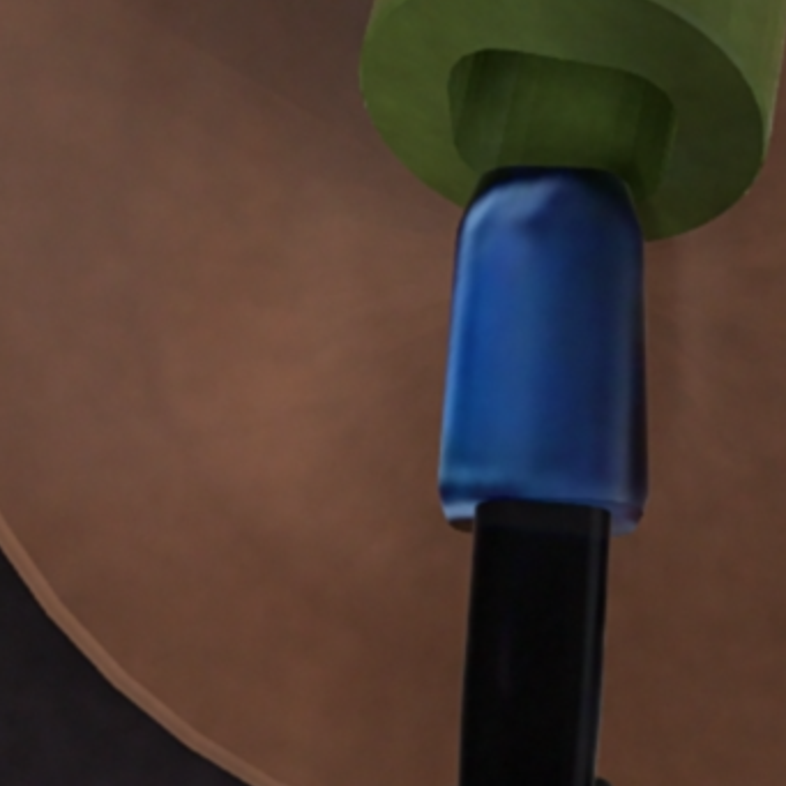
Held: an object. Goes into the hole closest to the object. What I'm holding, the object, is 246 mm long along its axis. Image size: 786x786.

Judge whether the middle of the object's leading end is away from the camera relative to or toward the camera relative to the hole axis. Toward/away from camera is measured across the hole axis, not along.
away

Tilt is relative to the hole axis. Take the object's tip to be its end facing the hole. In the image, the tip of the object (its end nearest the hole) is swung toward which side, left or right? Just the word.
left

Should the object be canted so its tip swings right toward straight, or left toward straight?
Right
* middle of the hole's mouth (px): (560, 135)
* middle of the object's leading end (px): (550, 198)
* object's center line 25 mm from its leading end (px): (546, 378)
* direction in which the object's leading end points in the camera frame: [0.03, -0.98, 0.19]
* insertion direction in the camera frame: [0.19, -0.96, 0.20]
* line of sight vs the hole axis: 55°
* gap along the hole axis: 0.0047 m
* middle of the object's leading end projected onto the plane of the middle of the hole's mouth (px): (557, 166)
